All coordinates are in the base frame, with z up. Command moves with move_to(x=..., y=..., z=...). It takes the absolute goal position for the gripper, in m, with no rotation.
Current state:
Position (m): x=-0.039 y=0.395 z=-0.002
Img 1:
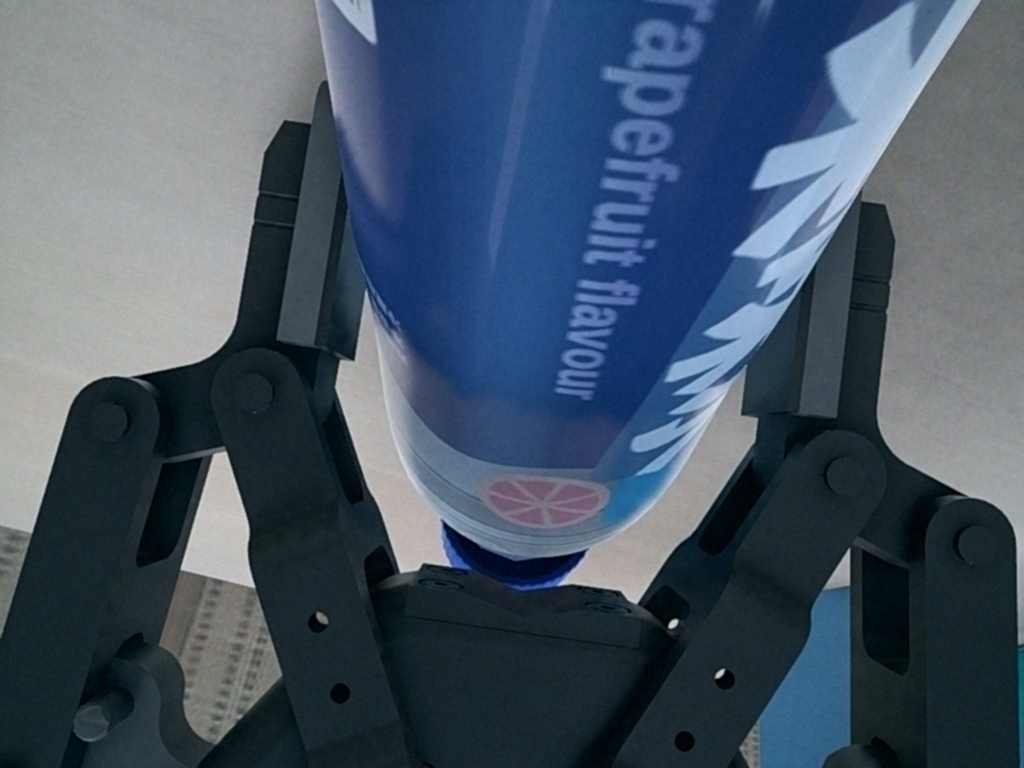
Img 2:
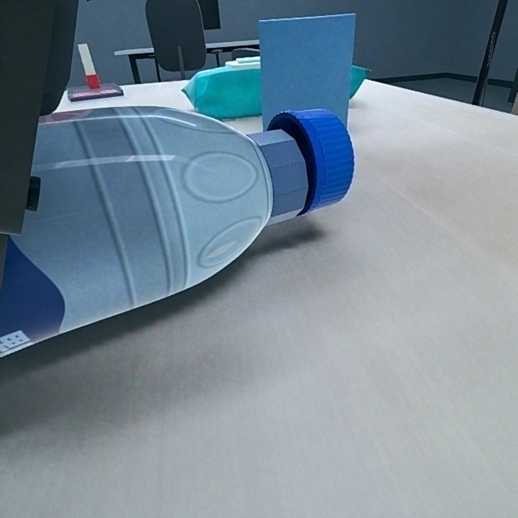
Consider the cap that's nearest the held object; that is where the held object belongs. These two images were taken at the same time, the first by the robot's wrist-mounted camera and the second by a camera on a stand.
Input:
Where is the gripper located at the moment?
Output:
x=-0.039 y=0.395 z=-0.002
